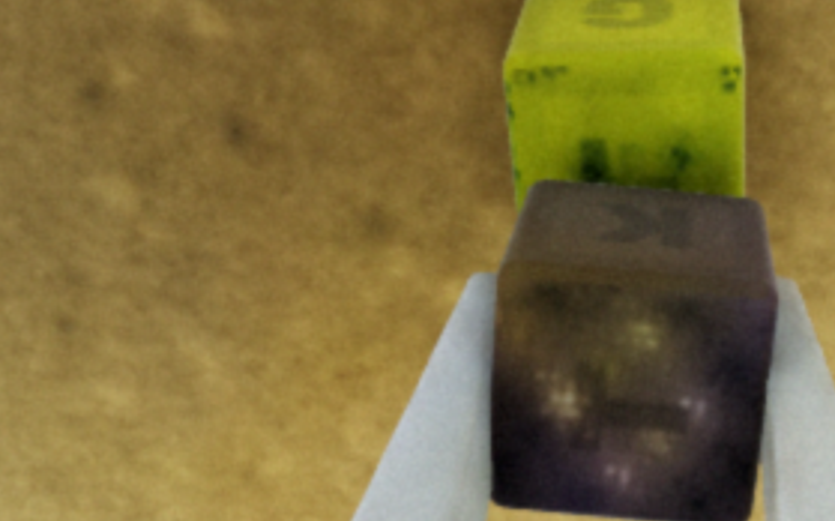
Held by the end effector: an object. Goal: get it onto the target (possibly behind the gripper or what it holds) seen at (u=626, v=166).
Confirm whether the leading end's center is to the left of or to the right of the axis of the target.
Right

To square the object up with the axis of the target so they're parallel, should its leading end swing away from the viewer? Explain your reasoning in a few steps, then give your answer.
If it were straight, the object would be seen about 35° from end-on
It's seen about 24° from end-on
Its back end leans 35 - 24 = 11° toward the viewer, so its leading end points away from the viewer
Answer: No

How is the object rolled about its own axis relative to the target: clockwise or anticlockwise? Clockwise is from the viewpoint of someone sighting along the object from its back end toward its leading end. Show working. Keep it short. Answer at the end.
Across its leading end, its midline runs from (525, 280) to (750, 301)
Matched to the target, that would run from (525, 292) to (751, 289)
So it's rolled about 7° clockwise
Answer: Clockwise

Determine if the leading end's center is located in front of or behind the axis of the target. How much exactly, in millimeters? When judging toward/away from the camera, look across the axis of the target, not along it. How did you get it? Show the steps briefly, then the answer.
Leading end at (637, 291), target at (626, 166)
Gap along the axis ≈ 5.4 mm
Pushed straight on, it lands at (639, 272)
Its miss has a component of 104.4 px away from the viewer
Scale that way ≈ 5.39 px/mm
Offset = 104.4 / 5.39 = 19.4 mm
Answer: 19.4 mm behind

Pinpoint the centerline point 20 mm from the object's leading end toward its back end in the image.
(632, 348)

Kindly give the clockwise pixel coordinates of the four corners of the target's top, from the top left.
(503, 64), (740, 59), (740, 260), (523, 262)

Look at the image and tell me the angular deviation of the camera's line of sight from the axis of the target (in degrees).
29

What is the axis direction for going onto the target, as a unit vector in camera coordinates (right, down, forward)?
[0.04, -0.47, 0.88]

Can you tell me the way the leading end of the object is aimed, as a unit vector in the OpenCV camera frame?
[0.04, -0.31, 0.95]

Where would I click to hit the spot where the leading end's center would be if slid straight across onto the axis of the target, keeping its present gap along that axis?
(624, 183)
